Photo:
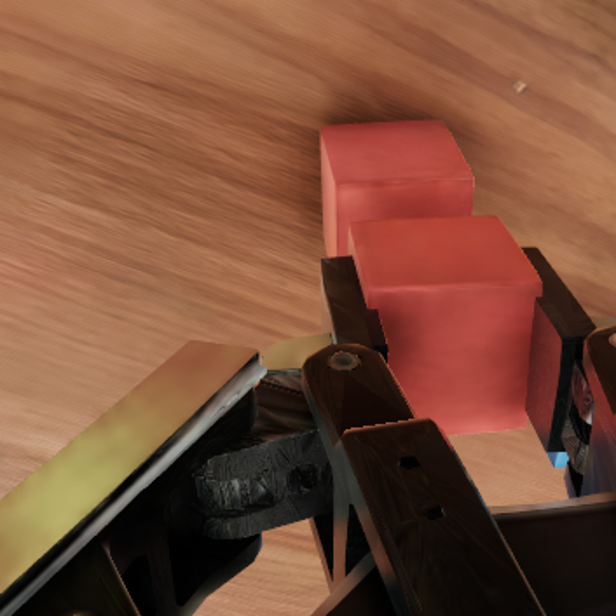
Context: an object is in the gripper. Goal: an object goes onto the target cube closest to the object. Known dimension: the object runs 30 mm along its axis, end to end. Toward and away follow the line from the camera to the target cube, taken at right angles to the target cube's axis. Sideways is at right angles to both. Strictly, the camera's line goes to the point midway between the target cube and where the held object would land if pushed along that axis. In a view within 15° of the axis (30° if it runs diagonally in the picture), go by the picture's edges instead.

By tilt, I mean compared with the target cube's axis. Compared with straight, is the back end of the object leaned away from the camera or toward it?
Toward the camera
